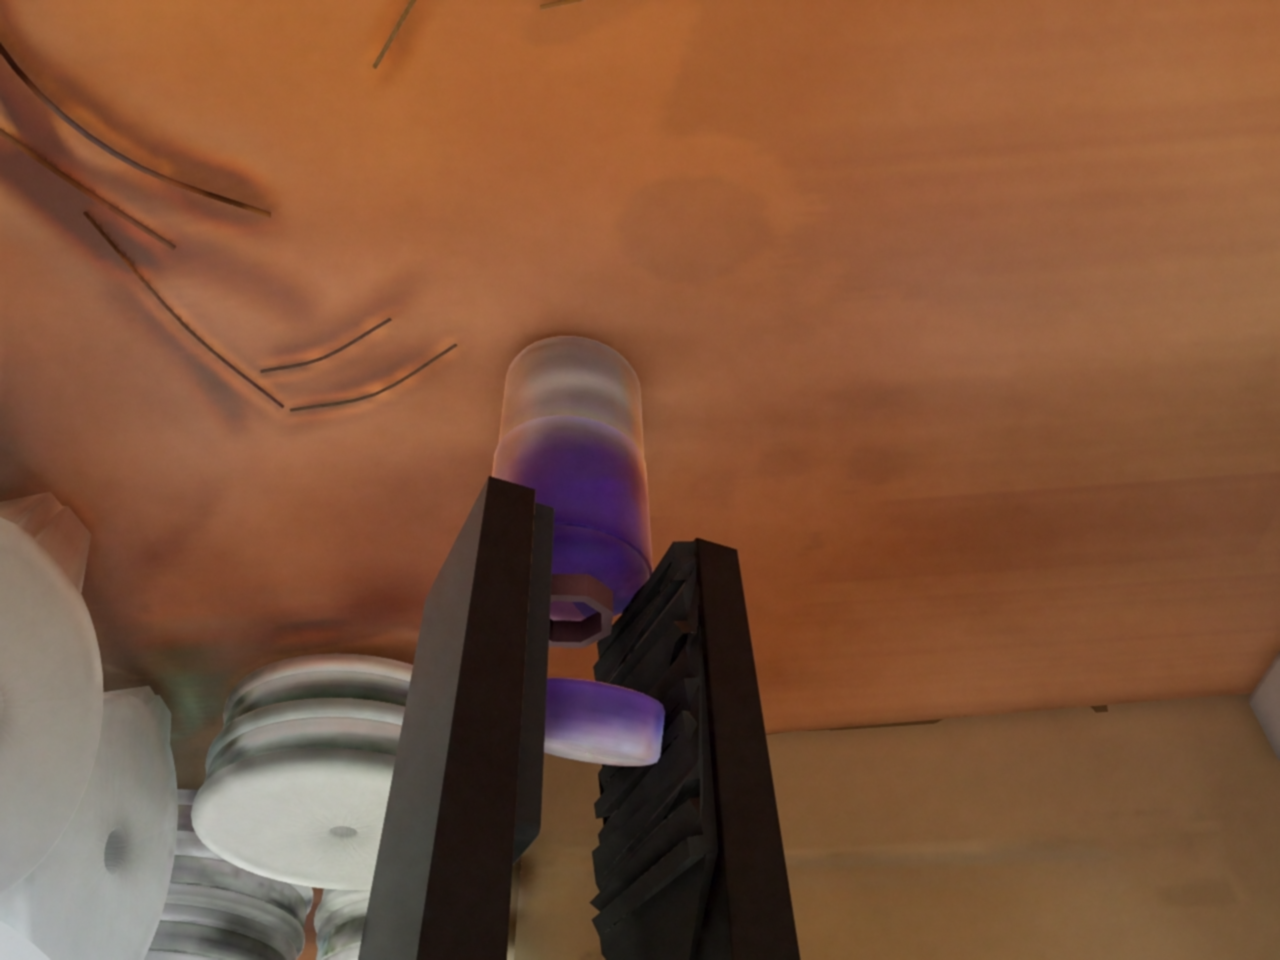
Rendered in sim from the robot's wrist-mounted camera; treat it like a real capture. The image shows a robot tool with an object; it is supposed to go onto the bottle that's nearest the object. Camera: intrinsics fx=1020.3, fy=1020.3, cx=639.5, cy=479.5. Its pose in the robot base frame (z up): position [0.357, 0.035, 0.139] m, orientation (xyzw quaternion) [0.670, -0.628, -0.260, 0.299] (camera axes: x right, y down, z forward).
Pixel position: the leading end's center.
[596, 694]
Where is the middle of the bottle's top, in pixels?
[567, 622]
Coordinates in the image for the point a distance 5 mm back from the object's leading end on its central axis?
[590, 735]
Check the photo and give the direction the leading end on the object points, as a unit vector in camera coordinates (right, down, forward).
[0.13, -0.90, 0.41]
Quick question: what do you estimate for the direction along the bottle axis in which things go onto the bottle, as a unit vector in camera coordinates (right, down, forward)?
[-0.03, -0.73, 0.69]
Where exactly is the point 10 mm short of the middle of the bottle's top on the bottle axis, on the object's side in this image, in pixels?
[565, 682]
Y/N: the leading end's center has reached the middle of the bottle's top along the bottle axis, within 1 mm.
no
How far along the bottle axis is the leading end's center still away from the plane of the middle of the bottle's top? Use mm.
17.9 mm
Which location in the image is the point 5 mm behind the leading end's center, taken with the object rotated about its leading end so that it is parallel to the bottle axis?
[596, 730]
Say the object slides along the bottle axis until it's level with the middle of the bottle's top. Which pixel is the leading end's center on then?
[596, 579]
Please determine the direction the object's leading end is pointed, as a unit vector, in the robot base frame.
[0.33, -0.13, -0.93]
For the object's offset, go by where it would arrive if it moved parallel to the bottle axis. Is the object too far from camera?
No
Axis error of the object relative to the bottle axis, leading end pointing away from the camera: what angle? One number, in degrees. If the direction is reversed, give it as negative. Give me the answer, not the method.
-19
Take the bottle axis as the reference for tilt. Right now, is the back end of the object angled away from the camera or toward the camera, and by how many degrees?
Away from the camera, 19 degrees
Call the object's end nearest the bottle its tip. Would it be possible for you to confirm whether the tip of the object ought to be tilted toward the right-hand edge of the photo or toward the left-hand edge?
It ought to be tilted toward the left-hand edge.
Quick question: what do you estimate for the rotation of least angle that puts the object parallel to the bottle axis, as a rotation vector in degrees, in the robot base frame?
[8, 19, 0]
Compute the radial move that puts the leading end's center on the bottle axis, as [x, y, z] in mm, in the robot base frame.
[-10.1, 3.7, 0.0]
